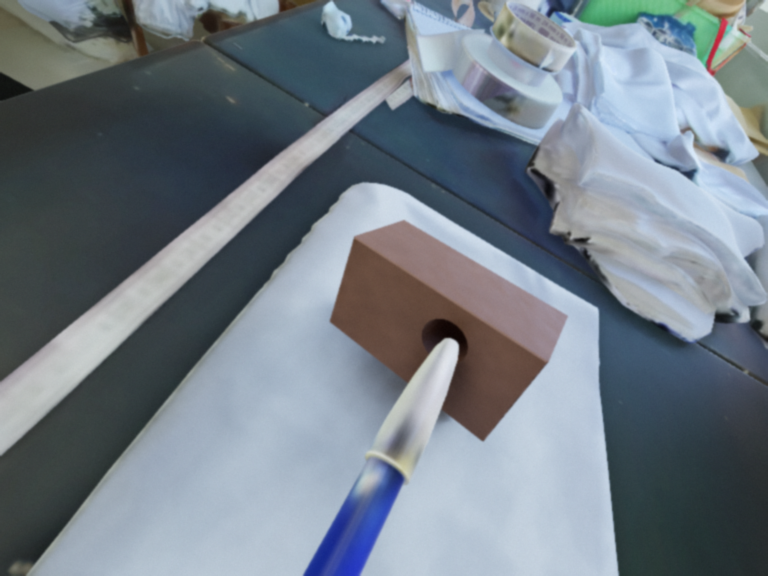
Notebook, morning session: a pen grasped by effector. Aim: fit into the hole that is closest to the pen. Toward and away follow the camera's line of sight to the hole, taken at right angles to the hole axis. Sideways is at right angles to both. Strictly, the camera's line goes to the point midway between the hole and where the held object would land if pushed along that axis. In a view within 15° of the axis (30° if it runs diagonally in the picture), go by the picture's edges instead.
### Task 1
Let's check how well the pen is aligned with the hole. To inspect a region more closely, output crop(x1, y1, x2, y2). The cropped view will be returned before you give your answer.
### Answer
crop(390, 280, 570, 460)
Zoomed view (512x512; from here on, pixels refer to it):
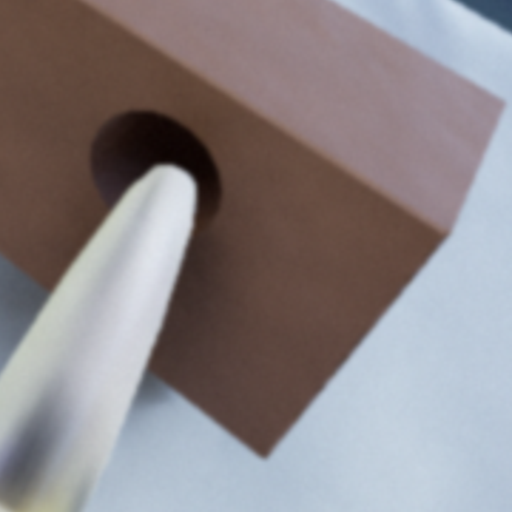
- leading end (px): (174, 178)
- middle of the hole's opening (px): (153, 176)
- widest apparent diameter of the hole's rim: 146 px
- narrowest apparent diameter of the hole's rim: 112 px
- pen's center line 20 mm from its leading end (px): (85, 352)
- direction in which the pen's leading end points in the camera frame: [0.48, -0.59, 0.65]
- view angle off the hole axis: 38°
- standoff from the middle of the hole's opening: 3.4 mm
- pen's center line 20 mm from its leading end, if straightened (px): (67, 291)
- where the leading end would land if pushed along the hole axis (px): (189, 163)
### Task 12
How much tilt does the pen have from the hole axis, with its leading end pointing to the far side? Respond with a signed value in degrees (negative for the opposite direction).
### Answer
-13
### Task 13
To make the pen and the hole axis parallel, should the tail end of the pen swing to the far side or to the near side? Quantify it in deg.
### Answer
13° to the near side
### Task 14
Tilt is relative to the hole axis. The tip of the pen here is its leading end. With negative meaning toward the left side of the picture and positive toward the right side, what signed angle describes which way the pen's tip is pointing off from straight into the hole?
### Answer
-12°
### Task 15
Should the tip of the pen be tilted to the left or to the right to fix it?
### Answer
The tip should be tilted to the right.
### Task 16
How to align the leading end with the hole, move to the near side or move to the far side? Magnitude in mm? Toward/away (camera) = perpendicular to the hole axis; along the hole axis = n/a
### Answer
4.2 mm to the far side
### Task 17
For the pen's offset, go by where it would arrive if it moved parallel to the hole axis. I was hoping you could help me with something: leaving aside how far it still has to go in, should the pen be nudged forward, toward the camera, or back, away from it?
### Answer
back
